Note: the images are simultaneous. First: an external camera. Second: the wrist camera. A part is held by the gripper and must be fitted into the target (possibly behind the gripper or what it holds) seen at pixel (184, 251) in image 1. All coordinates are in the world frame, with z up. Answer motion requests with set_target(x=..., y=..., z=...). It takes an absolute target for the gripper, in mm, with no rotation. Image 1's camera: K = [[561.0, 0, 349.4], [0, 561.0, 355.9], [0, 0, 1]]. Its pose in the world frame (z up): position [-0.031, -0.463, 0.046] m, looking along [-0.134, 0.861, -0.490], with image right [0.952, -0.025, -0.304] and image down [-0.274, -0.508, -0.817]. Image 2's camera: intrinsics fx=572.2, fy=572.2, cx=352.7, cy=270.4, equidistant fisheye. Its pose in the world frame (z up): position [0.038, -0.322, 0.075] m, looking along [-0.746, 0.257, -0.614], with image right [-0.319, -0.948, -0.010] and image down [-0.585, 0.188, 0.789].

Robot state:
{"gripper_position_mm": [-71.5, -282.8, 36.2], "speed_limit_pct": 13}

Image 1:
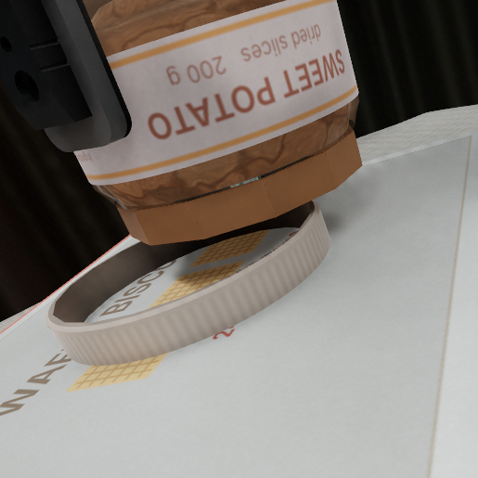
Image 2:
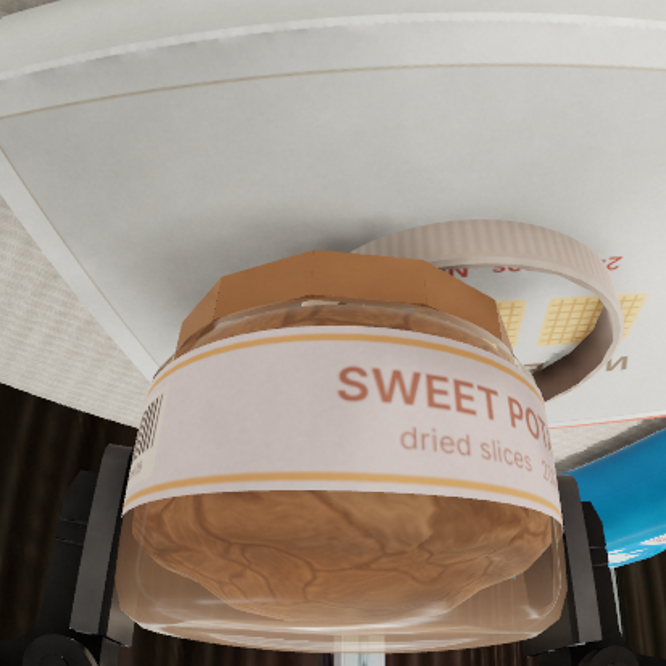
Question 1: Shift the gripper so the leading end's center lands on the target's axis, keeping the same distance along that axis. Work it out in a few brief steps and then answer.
Now at [-71.5, -282.8, 36.2]
Move by [-18.3, -24.6, 0.0]
x: -71.5 - 18.3 = -89.8
y: -282.8 - 24.6 = -307.4
z: 36.2 + 0.0 = 36.2
Answer: set_target(x=-89.8, y=-307.4, z=36.2)

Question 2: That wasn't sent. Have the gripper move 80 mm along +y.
set_target(x=-71.5, y=-202.8, z=36.2)
